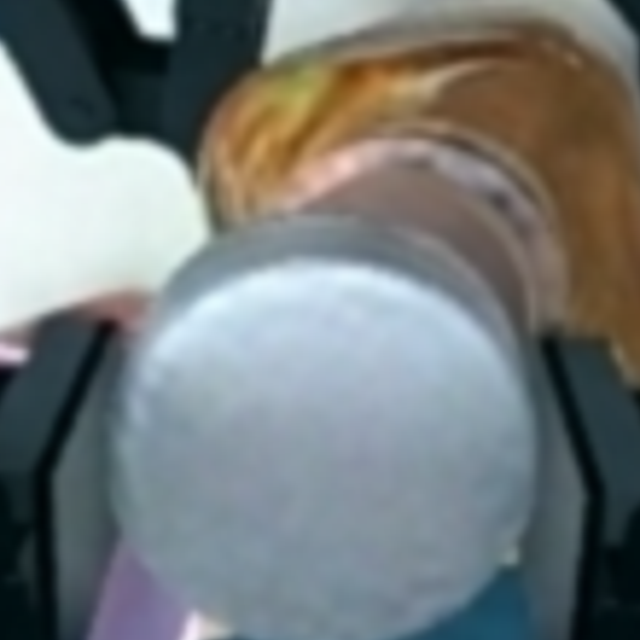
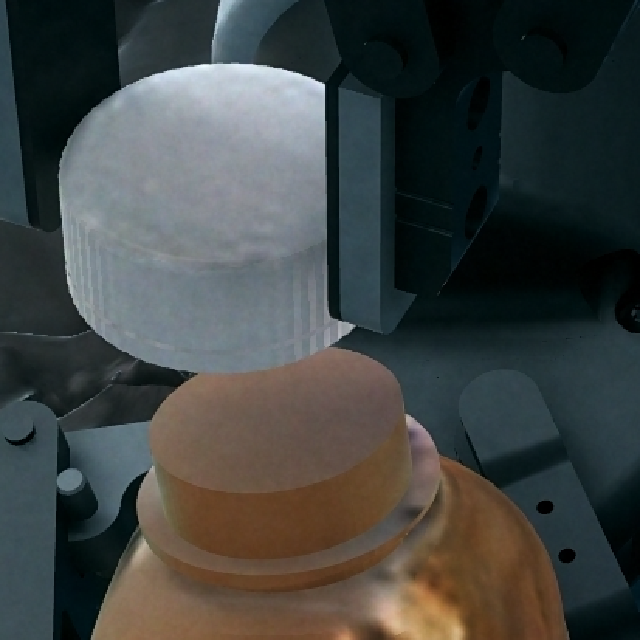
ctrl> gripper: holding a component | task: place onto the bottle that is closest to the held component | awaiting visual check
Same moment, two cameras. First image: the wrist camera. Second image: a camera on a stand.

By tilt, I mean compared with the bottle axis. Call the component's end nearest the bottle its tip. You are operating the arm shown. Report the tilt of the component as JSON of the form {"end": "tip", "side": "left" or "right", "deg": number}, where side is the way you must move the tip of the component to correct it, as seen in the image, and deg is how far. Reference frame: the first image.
{"end": "tip", "side": "right", "deg": 11}
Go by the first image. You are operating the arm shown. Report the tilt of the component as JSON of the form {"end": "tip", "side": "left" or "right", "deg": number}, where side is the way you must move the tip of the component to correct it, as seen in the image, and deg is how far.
{"end": "tip", "side": "right", "deg": 11}
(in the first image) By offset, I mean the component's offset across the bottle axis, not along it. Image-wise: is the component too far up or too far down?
Too far down
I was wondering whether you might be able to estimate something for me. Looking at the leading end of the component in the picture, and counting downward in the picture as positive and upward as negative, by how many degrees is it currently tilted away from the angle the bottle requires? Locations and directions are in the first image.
-6°
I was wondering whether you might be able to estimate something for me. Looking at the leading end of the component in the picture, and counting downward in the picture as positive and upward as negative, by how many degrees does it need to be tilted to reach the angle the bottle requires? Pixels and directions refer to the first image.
+6°
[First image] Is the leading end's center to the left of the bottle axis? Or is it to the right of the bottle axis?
Left
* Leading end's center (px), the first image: (325, 397)
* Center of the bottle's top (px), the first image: (386, 326)
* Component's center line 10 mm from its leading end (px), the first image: (323, 438)
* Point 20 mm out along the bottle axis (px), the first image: (351, 375)
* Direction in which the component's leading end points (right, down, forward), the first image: [0.02, -0.28, 0.96]
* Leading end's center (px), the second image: (225, 266)
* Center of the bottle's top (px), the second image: (275, 416)
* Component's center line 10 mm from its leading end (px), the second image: (223, 203)
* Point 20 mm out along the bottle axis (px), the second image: (249, 282)
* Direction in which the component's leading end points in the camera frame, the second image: [0.07, 0.74, 0.67]
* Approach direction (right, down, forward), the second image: [0.19, 0.83, 0.52]
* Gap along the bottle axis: 2.30 cm
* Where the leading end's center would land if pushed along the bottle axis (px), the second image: (256, 422)
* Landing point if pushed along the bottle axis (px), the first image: (368, 338)
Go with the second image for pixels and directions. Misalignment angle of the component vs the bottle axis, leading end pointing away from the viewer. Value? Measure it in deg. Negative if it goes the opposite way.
11
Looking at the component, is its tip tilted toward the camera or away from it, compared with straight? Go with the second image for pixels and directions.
away
